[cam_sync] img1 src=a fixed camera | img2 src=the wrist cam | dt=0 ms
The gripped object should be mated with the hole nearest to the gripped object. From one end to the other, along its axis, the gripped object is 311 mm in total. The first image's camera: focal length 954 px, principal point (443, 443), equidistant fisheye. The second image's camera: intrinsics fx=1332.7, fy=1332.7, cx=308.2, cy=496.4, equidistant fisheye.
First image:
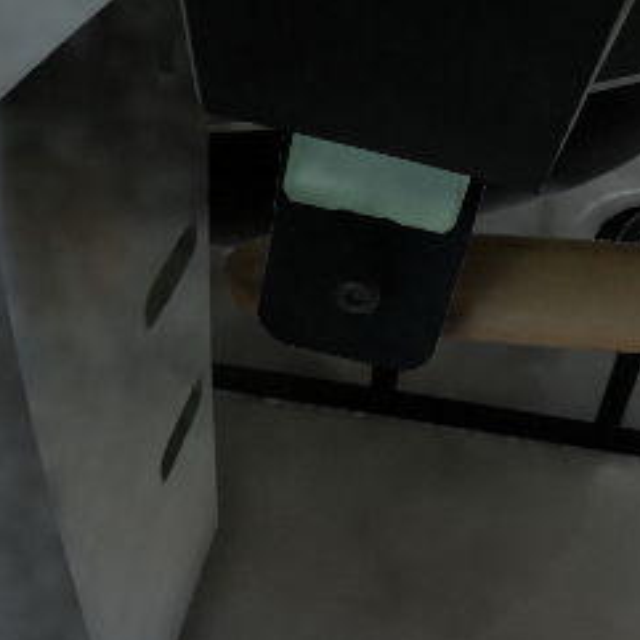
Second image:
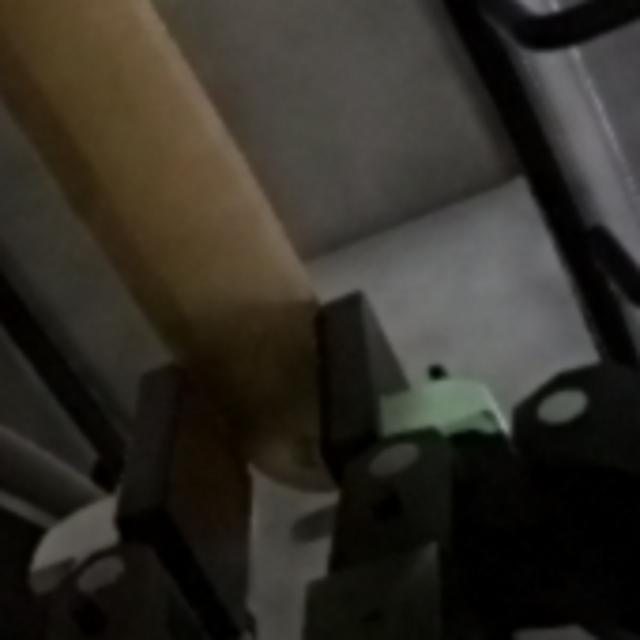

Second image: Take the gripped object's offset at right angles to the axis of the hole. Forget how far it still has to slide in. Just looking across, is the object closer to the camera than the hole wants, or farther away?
closer
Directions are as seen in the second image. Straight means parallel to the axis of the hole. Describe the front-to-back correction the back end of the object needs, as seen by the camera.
Leaning away from the camera
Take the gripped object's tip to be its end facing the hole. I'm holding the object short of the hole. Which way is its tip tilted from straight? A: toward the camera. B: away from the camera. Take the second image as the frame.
B
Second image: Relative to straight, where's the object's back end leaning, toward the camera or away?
It's leaning toward the camera.
